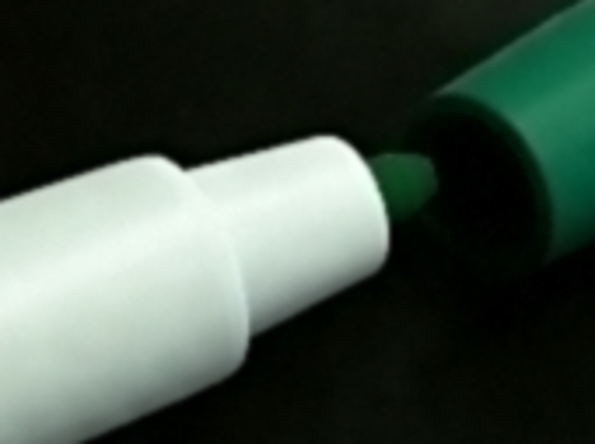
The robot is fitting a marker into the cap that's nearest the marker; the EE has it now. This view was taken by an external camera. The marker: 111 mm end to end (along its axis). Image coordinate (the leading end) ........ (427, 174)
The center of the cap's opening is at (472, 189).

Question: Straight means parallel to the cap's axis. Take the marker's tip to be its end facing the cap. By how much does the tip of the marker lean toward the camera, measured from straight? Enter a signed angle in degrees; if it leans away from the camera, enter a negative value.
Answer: 6°
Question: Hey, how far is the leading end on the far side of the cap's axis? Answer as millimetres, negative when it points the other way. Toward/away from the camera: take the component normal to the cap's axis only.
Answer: 0.7
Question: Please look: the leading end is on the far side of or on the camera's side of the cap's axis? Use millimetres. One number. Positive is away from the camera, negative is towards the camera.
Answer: 0.7
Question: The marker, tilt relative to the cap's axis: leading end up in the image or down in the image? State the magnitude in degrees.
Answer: down, 7 degrees
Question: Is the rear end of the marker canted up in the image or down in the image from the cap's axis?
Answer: up
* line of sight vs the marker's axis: 62 degrees
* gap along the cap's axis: 2.6 mm
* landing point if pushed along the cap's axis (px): (451, 161)
